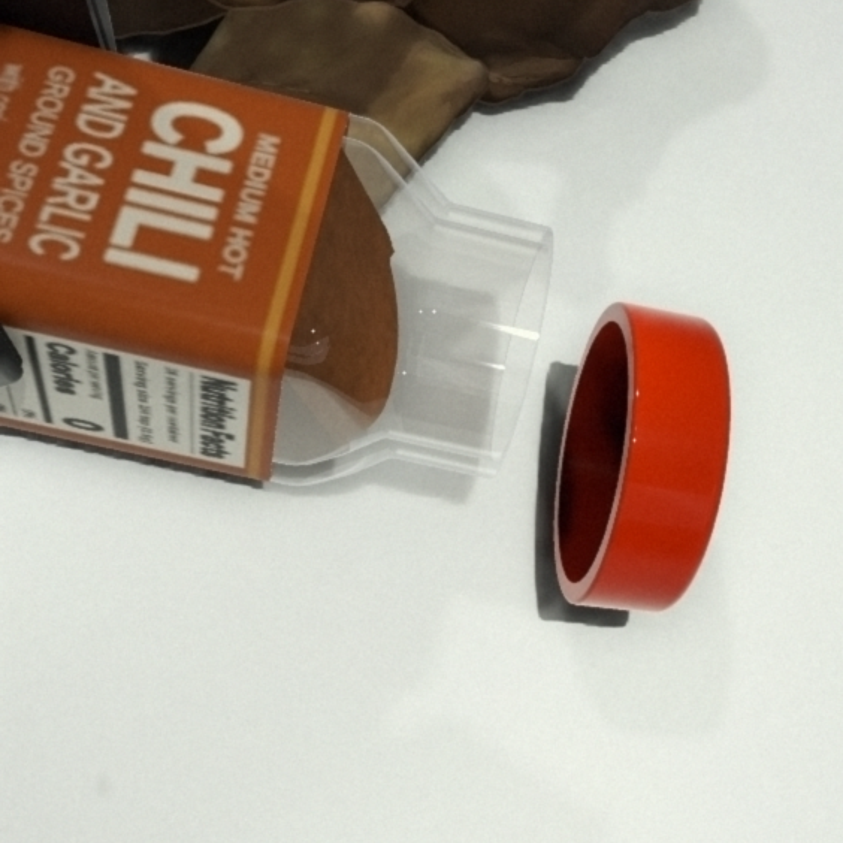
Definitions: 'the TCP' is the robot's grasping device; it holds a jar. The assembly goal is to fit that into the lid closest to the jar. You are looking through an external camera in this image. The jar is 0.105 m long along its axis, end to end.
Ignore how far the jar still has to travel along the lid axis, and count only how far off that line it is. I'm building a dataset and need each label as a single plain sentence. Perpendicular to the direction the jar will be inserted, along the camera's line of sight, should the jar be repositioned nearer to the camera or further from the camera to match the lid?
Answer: It should be repositioned nearer to the camera.

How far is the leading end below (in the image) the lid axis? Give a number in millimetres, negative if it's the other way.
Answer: -12.4

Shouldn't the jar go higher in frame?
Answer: No

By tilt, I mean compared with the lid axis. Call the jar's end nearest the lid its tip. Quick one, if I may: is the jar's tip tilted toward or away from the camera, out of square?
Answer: Toward

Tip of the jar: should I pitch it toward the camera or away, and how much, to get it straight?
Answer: Away, 2°

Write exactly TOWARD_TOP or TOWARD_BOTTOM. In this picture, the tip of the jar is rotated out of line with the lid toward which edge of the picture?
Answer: TOWARD_BOTTOM

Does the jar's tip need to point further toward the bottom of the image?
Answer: No

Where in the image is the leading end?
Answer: (521, 353)

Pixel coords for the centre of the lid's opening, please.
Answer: (591, 451)

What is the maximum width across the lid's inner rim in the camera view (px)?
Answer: 264 px

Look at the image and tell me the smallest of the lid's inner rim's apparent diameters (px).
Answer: 57 px

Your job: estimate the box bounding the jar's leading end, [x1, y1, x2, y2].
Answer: [490, 227, 554, 479]

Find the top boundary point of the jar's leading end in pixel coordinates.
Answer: (550, 226)

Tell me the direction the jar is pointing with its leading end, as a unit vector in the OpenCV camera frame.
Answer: [0.96, 0.22, 0.15]

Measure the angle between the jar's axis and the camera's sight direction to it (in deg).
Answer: 84°

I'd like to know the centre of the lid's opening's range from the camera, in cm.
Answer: 19.3 cm

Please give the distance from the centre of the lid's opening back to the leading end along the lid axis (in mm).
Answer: 11.5 mm

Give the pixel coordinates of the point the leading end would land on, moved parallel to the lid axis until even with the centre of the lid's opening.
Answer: (597, 366)
